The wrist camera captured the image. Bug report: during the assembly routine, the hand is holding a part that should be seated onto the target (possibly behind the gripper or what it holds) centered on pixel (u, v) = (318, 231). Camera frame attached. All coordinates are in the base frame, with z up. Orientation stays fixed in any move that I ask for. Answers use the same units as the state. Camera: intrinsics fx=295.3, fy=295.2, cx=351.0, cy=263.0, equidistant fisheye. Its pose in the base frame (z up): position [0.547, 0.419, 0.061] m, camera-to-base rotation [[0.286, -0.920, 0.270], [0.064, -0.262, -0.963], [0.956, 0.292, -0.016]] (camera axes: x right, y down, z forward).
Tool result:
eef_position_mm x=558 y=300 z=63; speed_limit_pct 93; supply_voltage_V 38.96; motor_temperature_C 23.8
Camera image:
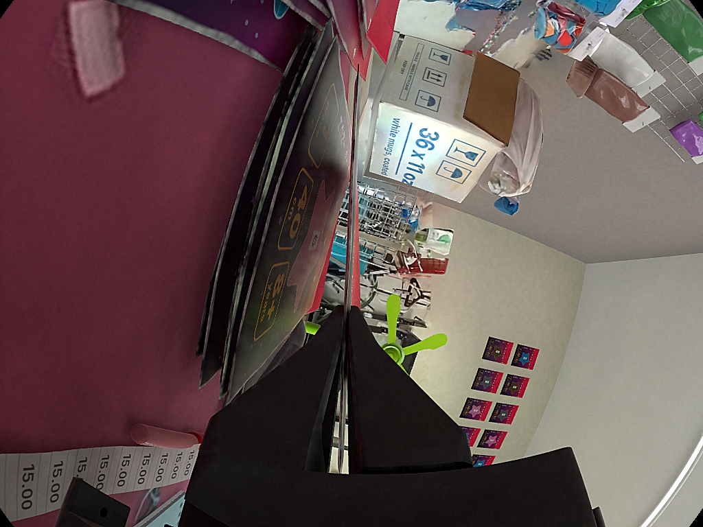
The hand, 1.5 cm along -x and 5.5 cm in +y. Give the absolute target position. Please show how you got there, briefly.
Now at x=558 y=300 z=63
Move by x=-15 y=55 z=0
x: 558 - 15 = 543
y: 300 + 55 = 355
z: 63 + 0 = 63
Final answer: x=543 y=355 z=63
